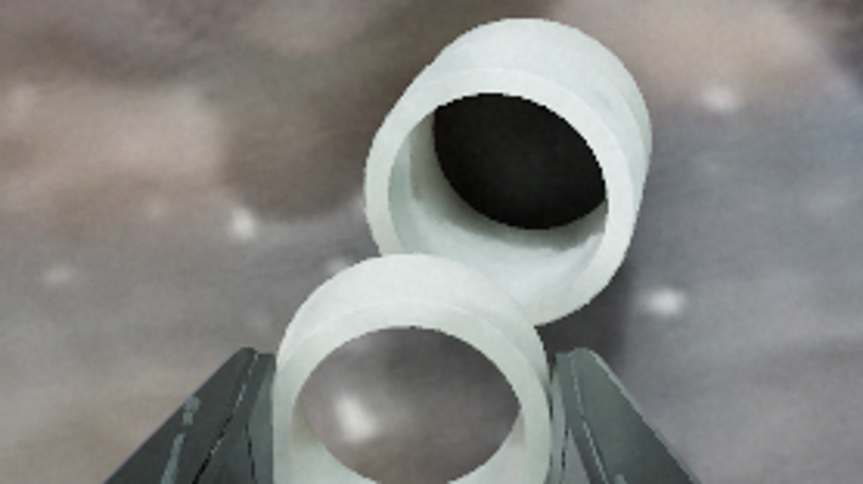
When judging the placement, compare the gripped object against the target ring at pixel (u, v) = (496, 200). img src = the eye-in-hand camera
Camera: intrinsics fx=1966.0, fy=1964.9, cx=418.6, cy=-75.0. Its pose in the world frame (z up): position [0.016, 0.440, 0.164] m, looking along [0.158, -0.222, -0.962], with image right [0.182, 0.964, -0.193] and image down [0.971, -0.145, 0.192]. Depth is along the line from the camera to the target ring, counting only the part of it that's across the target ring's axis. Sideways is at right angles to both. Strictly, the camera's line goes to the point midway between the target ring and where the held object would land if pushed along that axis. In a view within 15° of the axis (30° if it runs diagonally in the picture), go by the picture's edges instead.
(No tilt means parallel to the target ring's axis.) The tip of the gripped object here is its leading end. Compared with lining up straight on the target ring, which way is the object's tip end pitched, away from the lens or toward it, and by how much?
Away from the lens, 6°
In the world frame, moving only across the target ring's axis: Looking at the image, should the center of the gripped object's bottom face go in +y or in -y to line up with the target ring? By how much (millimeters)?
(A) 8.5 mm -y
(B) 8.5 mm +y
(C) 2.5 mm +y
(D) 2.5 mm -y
B
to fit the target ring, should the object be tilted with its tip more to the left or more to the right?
right
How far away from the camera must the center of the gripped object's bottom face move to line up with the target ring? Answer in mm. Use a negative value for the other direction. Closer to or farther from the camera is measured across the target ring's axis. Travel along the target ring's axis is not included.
-15.4
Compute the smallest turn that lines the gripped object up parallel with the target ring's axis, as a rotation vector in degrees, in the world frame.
[10, 1, 0]
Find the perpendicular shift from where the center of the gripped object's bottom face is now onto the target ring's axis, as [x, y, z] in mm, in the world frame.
[-12.9, 8.5, 0.0]
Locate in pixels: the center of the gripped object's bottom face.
[412, 384]
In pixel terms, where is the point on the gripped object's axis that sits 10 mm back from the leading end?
[407, 437]
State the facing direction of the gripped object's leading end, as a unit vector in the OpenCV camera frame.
[0.03, -0.16, 0.99]
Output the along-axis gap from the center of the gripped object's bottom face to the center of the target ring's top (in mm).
3.2 mm
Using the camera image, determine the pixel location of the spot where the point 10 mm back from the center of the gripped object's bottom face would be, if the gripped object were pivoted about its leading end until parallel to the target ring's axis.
[384, 441]
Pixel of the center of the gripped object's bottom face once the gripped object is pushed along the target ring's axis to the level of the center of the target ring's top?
[419, 367]
